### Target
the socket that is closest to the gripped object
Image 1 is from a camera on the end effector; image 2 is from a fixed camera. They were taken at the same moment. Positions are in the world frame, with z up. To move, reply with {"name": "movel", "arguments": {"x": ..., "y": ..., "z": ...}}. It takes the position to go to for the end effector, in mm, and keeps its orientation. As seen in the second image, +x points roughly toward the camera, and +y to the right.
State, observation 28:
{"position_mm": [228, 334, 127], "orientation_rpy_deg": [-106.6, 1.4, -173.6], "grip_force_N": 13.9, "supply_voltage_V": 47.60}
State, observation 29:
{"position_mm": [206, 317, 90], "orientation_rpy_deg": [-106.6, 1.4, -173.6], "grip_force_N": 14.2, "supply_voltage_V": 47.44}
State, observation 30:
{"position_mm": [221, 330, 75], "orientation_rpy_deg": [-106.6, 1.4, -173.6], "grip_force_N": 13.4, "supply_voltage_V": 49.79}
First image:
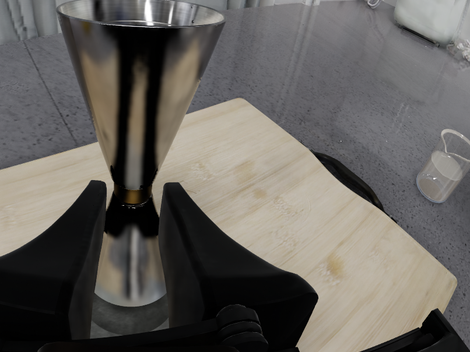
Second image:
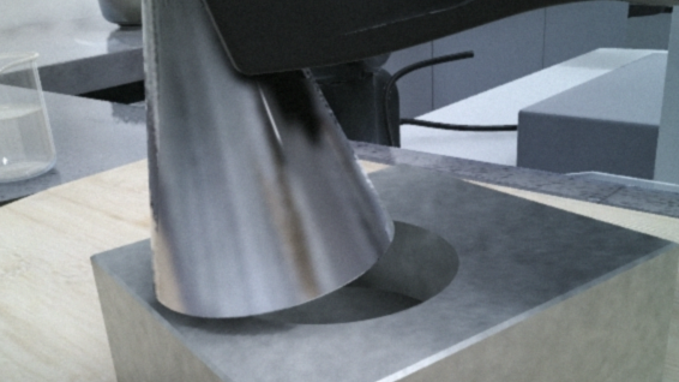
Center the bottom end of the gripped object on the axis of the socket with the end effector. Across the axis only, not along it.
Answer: {"name": "movel", "arguments": {"x": 220, "y": 340, "z": 75}}
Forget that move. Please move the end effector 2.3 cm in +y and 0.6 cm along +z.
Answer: {"name": "movel", "arguments": {"x": 221, "y": 353, "z": 81}}
